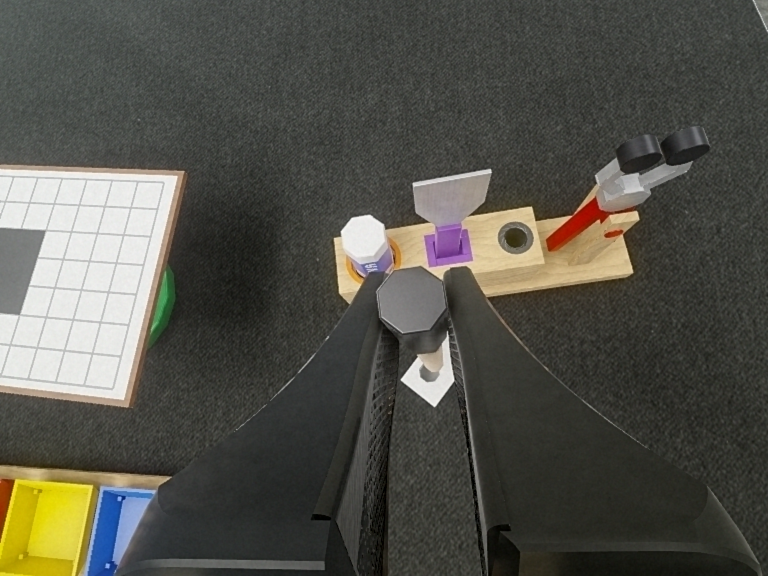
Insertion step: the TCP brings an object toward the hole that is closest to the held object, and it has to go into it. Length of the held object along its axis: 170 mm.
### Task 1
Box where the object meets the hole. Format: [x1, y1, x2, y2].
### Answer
[390, 330, 490, 430]
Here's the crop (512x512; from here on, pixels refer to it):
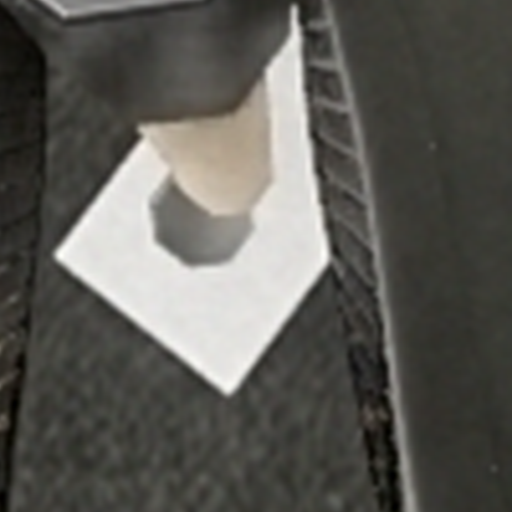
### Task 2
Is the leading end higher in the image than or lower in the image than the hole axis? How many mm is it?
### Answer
Higher, 3.5 mm
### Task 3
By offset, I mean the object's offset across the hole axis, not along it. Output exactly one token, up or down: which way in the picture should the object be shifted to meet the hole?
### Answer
down
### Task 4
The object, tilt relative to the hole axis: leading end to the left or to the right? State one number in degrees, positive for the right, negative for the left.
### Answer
1
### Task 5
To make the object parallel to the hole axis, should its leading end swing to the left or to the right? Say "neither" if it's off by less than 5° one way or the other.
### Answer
neither
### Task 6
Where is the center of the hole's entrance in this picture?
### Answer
(201, 214)
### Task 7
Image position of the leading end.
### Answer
(227, 168)
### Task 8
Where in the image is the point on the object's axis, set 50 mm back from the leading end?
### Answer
(213, 129)
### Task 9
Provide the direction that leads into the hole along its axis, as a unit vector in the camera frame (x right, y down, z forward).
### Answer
[0.12, 0.25, 0.96]
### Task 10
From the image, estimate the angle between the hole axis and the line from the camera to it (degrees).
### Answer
3°
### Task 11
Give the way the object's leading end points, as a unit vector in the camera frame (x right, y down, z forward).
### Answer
[0.14, 0.24, 0.96]
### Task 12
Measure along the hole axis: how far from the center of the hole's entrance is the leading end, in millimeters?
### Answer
Unclear when looking along the axis: probably 13 to 42 mm. A look from the side would help.
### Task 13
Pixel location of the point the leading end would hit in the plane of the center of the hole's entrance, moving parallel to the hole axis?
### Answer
(228, 185)
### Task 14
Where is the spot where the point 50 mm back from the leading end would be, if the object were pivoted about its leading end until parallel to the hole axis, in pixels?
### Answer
(226, 126)
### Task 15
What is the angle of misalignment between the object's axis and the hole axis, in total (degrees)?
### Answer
1°
